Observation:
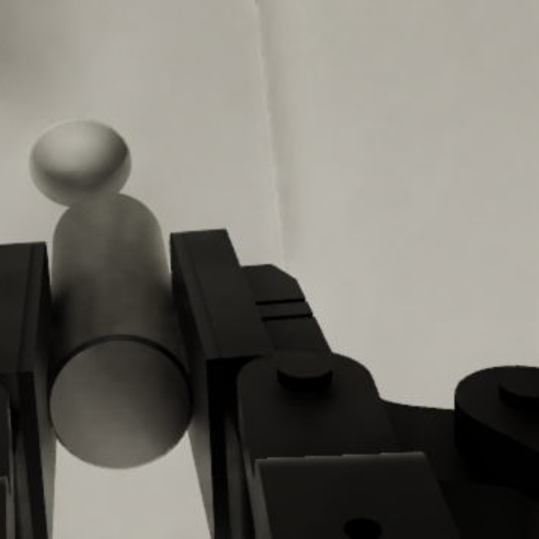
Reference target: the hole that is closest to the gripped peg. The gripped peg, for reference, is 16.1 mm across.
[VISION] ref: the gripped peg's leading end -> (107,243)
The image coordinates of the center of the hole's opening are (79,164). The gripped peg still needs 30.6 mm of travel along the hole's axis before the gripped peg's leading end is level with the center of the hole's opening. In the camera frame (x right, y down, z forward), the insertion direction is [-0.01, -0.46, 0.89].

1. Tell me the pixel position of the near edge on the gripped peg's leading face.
(106,190)
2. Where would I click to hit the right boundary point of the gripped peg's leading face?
(163,241)
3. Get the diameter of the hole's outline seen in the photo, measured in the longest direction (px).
102 px
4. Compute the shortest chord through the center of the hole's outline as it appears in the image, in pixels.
88 px
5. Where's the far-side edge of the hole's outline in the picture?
(80,207)
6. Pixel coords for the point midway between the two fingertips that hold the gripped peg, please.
(114,333)
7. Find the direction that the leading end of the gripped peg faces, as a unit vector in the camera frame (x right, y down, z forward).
[-0.01, -0.25, 0.97]
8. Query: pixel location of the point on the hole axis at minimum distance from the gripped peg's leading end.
(80,268)
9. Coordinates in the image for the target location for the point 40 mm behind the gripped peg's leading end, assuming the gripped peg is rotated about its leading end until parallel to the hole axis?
(116,432)
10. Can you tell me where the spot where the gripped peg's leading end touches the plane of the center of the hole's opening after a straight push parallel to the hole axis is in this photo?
(103,141)
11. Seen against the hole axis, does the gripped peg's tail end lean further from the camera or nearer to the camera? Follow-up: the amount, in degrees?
nearer, 13 degrees
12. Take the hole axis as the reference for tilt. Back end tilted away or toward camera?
toward
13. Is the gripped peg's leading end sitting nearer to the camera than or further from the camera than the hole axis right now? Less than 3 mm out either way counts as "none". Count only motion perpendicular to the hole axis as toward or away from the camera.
nearer
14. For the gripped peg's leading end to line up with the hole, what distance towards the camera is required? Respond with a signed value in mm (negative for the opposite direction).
-4.2
